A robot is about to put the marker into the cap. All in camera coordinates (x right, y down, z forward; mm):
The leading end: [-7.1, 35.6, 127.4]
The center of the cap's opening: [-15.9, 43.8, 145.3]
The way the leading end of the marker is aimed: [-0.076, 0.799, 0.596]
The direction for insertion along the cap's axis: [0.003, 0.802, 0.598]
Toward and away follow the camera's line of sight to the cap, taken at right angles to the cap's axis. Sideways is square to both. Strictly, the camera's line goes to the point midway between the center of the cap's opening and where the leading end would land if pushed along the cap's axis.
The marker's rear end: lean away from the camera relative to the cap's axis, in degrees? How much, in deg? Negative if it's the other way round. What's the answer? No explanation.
-0.6
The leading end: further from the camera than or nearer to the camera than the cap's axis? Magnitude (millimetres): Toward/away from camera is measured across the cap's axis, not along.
11 mm nearer
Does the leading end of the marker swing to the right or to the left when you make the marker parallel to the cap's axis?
Right
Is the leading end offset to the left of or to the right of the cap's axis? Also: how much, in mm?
8 mm right
